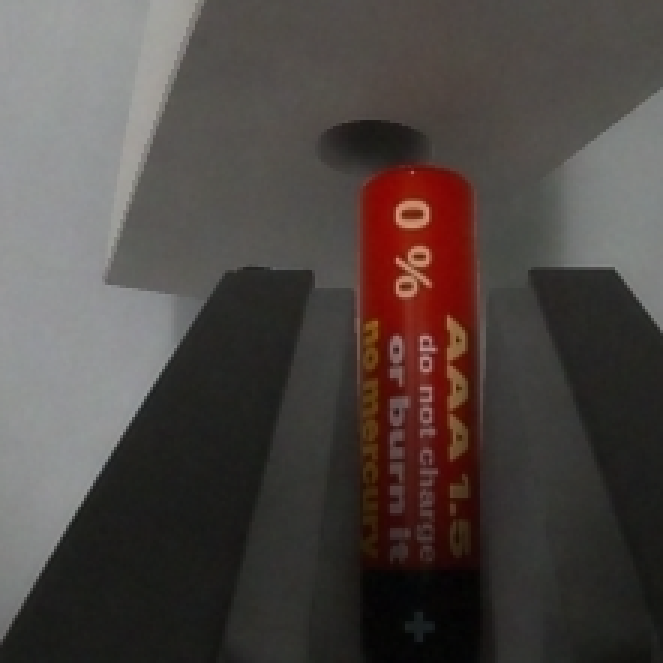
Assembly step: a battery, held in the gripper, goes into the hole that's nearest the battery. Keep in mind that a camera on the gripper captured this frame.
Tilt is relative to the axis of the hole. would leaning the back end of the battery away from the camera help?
no

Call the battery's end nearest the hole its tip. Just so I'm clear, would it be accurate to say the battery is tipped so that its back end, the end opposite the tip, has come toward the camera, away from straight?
No

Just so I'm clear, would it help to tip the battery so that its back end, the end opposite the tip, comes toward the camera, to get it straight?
Yes

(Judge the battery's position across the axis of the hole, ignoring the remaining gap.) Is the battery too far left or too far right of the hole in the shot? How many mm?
Right, 4.0 mm
